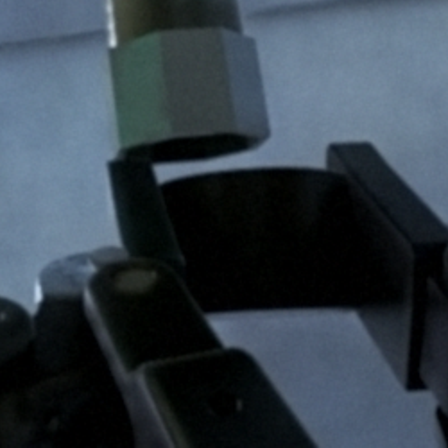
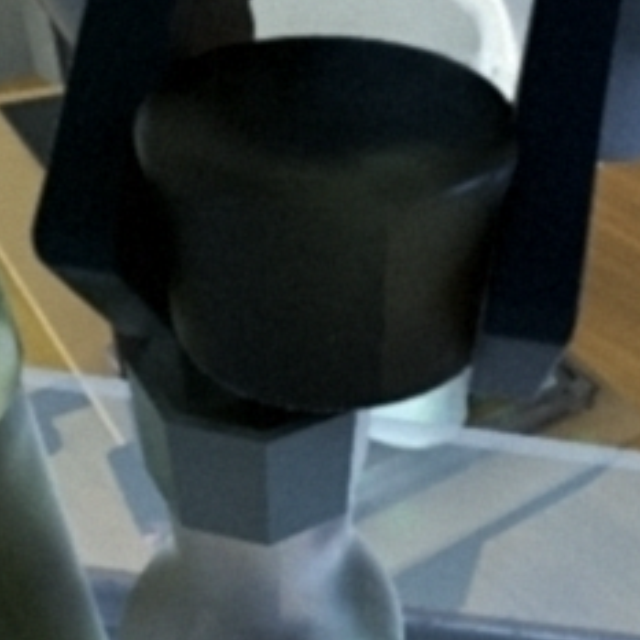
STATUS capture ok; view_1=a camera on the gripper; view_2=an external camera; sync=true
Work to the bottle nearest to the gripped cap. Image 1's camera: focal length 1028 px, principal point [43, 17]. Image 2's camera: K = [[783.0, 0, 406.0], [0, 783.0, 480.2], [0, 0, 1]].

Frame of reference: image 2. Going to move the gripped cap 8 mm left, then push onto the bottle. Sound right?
No. Swing the gripped cap's back end 3° right, pivoting on its leading end. Then make that move, and guide it straight on.

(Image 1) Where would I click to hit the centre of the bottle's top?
[190, 150]

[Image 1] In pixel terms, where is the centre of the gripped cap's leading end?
[247, 183]

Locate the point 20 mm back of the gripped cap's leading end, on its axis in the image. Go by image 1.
[261, 316]

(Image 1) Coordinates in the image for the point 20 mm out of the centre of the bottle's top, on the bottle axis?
[209, 277]

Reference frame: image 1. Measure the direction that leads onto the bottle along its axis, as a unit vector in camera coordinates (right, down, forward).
[-0.10, -0.94, 0.32]

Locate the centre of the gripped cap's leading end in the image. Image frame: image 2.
[337, 307]

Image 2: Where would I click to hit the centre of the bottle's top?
[255, 352]

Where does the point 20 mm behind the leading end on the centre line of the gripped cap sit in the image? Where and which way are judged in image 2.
[336, 99]

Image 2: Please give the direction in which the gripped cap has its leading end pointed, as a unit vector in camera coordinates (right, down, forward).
[-0.06, 0.66, 0.75]

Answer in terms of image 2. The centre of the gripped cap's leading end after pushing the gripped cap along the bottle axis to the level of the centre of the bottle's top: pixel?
[333, 358]

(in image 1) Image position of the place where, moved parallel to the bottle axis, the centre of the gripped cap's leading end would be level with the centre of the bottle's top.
[240, 143]
